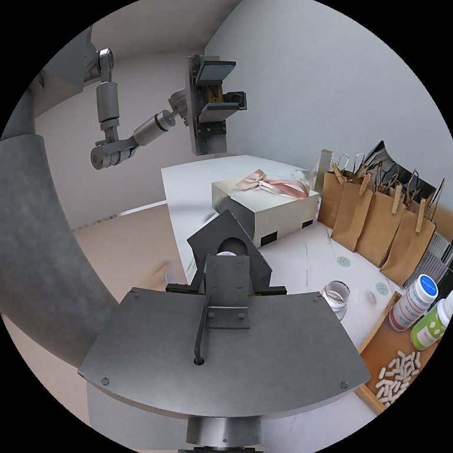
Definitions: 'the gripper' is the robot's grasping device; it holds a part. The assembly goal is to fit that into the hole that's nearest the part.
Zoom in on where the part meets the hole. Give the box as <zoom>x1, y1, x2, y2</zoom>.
<zoom>190, 220, 290, 320</zoom>
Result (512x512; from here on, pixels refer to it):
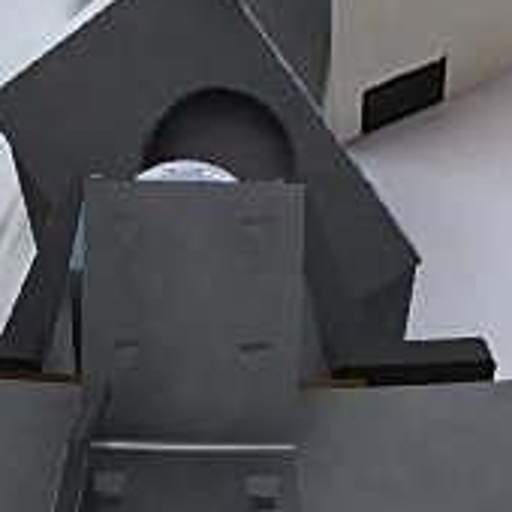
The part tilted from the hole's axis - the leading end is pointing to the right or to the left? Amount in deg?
11 degrees left
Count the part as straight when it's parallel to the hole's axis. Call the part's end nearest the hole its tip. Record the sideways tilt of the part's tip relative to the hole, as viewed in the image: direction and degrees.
Left, 11°
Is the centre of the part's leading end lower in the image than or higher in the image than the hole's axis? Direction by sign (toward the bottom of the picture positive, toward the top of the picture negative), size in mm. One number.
16
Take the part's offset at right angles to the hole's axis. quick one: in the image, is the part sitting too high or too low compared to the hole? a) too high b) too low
b
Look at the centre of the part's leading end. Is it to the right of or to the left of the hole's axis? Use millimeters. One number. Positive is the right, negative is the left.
-5
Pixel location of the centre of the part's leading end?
(185, 238)
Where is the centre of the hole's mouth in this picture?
(216, 166)
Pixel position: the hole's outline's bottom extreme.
(216, 242)
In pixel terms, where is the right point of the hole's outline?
(295, 167)
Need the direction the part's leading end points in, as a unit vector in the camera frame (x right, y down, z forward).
[-0.01, 0.00, 1.00]
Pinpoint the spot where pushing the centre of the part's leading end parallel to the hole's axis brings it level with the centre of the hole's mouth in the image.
(197, 224)
